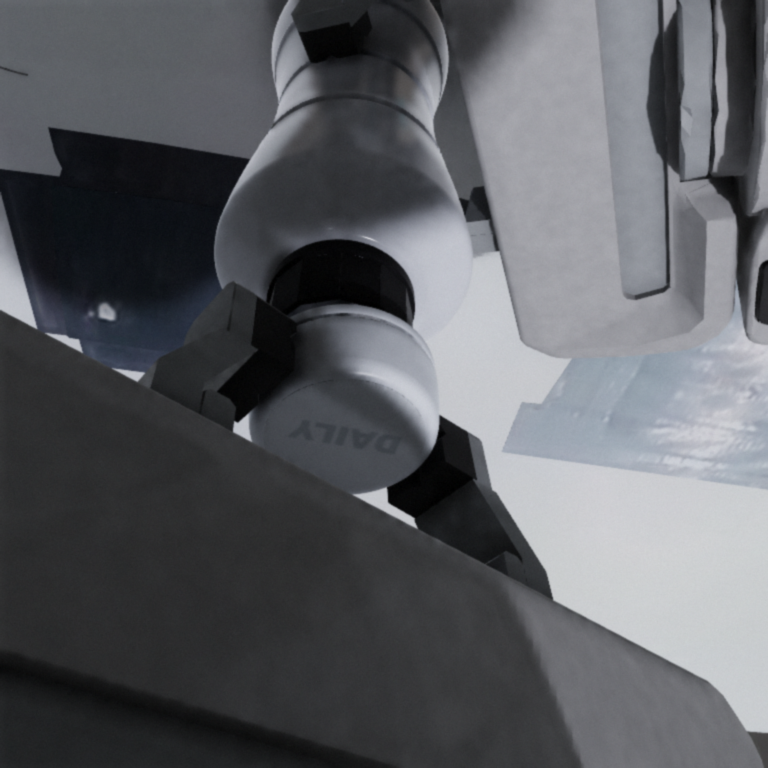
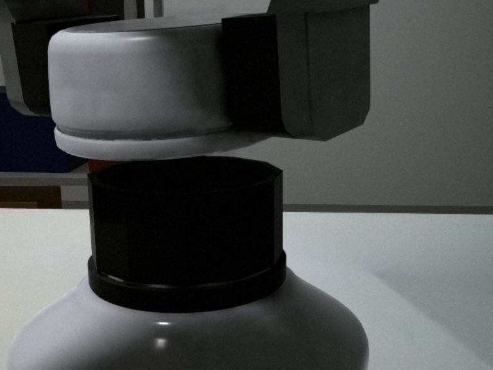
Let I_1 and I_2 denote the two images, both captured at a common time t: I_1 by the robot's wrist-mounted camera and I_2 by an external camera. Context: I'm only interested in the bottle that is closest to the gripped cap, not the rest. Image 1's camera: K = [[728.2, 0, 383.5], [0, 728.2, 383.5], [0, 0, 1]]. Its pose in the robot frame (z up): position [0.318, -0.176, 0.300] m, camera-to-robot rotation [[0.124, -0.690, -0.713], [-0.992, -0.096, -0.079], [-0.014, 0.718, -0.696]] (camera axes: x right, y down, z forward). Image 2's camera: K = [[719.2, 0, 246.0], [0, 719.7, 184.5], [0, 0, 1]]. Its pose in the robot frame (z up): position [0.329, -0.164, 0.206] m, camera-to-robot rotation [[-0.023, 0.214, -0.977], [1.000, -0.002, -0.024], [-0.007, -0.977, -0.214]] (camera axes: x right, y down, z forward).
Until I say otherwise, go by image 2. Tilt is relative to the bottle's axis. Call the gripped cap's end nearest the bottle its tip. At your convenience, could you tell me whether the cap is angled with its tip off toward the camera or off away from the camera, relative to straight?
Away
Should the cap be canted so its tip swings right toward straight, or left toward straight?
Left
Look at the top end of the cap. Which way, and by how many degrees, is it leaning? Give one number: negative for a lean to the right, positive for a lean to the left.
+4°
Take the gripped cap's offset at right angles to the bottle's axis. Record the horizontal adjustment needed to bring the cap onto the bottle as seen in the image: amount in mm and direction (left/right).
2 mm right
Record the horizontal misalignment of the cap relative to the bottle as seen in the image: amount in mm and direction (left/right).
2 mm left
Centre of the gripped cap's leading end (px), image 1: (343, 377)
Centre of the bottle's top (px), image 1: (337, 354)
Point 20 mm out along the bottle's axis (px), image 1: (331, 420)
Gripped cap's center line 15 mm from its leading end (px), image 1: (344, 426)
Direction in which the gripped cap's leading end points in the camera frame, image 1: [-0.05, -0.67, 0.74]
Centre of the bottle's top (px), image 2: (185, 172)
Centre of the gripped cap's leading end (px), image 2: (173, 131)
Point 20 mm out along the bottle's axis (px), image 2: (182, 57)
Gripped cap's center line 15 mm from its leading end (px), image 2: (165, 45)
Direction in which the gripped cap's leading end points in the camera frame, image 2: [0.07, 0.96, 0.28]
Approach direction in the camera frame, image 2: [0.01, 0.98, 0.21]
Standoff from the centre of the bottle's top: 0.7 cm
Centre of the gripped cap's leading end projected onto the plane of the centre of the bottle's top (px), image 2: (175, 171)
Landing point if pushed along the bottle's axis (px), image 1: (345, 355)
